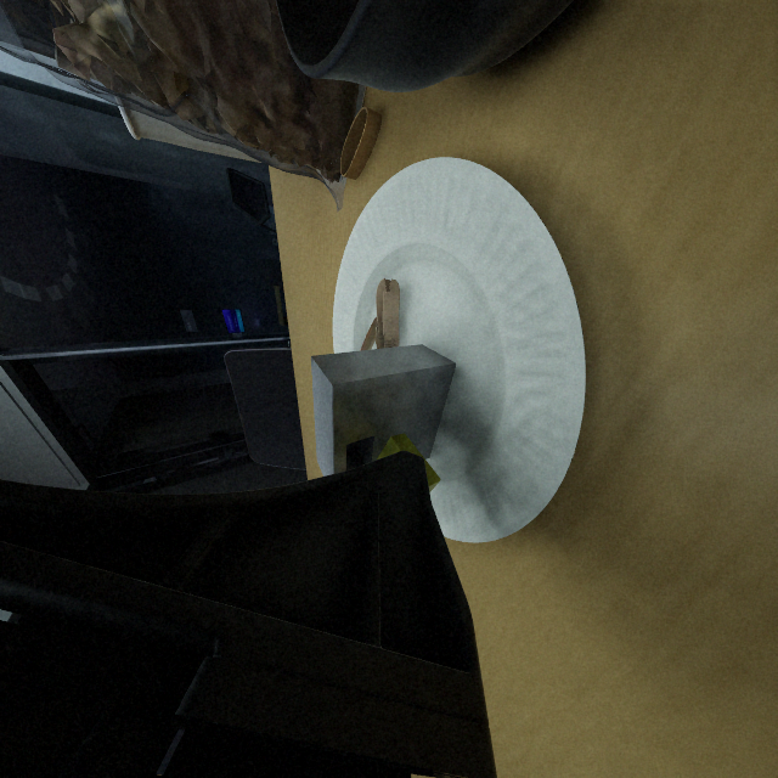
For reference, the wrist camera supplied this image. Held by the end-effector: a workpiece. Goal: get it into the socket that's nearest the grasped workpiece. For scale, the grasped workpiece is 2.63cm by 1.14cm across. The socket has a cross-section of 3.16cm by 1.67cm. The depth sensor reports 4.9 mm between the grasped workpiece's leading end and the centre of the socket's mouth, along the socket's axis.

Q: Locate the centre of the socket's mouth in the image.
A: [359, 460]

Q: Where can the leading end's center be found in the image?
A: [388, 449]

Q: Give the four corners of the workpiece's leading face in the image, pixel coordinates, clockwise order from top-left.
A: [390, 435], [404, 432], [386, 461], [372, 465]

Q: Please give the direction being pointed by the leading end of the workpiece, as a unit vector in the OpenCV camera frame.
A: [-0.54, -0.63, 0.56]

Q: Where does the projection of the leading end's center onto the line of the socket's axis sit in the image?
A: [363, 466]

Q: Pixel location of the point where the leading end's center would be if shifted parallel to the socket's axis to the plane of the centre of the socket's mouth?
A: [383, 443]

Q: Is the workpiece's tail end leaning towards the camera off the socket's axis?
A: no

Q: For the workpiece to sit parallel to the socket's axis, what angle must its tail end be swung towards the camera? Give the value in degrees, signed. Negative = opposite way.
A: 12

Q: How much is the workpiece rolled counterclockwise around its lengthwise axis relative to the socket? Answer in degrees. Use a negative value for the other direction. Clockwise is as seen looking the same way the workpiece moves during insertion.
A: -15

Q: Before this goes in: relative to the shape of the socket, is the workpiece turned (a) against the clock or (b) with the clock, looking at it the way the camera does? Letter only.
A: b
